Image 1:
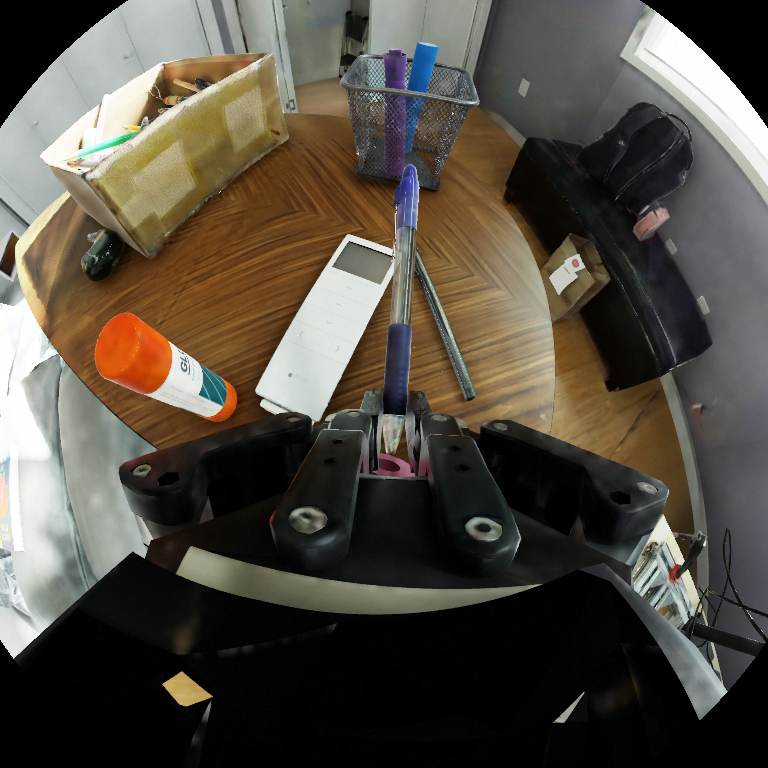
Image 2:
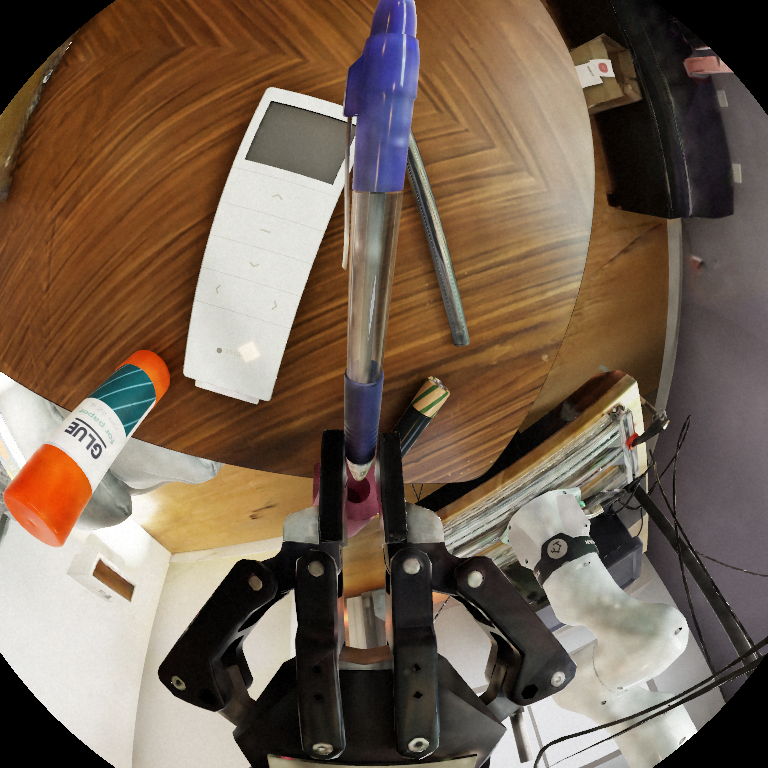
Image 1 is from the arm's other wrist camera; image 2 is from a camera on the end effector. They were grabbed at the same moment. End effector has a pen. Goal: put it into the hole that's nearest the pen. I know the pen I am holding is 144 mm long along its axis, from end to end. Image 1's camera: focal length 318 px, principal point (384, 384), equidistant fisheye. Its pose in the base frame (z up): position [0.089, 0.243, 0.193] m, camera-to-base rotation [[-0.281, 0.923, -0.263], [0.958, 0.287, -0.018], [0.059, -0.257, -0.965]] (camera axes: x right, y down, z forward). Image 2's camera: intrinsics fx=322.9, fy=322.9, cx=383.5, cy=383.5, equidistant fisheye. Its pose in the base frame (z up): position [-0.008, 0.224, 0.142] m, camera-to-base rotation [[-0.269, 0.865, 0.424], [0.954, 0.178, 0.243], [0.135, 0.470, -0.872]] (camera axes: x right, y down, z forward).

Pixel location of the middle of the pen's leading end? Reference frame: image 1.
(390, 454)
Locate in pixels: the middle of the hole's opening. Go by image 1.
(387, 464)
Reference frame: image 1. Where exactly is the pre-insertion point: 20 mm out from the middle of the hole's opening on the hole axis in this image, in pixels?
(400, 423)
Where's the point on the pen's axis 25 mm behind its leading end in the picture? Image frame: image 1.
(394, 399)
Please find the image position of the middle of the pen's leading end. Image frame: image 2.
(359, 477)
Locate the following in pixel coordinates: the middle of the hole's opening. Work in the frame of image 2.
(355, 488)
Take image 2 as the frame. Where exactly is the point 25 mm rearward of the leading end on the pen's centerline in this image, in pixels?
(360, 441)
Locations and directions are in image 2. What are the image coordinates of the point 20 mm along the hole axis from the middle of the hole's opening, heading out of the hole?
(368, 469)
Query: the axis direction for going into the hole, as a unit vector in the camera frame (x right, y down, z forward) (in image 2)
[-0.30, 0.61, 0.73]
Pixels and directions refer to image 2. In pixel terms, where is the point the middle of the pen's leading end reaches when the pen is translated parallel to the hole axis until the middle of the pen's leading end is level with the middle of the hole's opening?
(356, 480)
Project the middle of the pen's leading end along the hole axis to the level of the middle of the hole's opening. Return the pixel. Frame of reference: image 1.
(388, 462)
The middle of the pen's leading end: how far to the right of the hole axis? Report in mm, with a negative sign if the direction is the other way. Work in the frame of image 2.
0.2
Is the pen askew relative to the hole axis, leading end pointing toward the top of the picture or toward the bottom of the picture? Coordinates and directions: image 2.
down
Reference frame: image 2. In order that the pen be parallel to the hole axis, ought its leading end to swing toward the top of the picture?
yes
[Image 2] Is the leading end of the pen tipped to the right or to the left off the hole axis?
right
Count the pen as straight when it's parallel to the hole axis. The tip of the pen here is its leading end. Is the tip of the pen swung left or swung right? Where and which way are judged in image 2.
It's swung right.
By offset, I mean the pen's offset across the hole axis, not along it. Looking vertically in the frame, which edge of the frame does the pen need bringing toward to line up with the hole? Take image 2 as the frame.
The bottom edge
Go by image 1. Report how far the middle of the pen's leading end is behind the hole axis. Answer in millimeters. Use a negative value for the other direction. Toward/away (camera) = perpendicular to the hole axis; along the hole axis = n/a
3.4
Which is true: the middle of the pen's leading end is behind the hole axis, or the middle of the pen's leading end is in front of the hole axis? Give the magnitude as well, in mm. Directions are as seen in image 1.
3.4 mm behind
